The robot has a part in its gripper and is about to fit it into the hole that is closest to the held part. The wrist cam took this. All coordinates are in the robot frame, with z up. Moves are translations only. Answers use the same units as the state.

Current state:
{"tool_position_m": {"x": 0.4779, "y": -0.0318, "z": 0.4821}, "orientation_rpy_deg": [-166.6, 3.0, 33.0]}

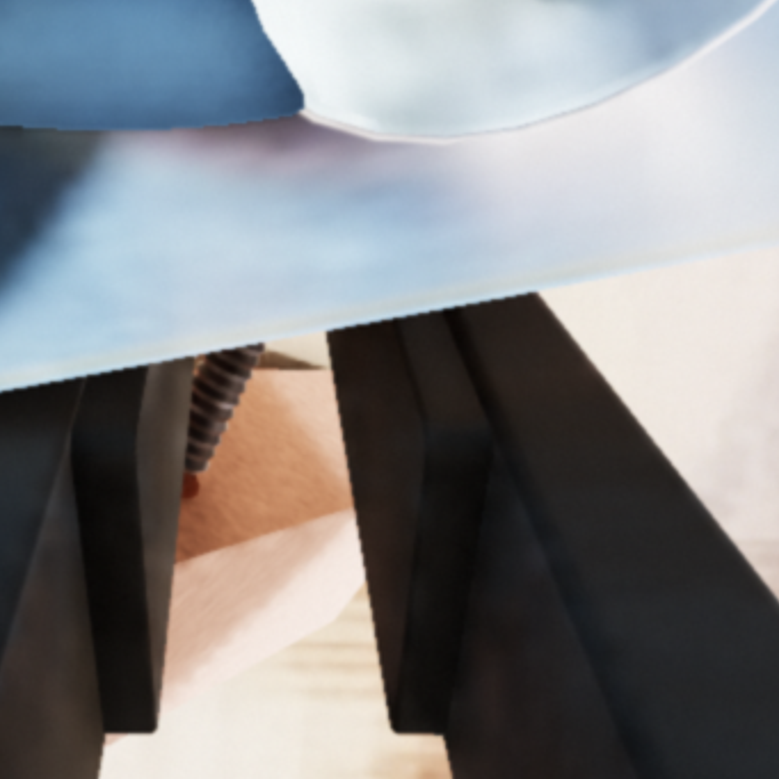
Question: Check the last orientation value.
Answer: [-166.6, 3.0, 33.0]
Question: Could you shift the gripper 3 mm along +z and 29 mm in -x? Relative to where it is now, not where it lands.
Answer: {"x": -0.0290, "y": 0.0000, "z": 0.0030}
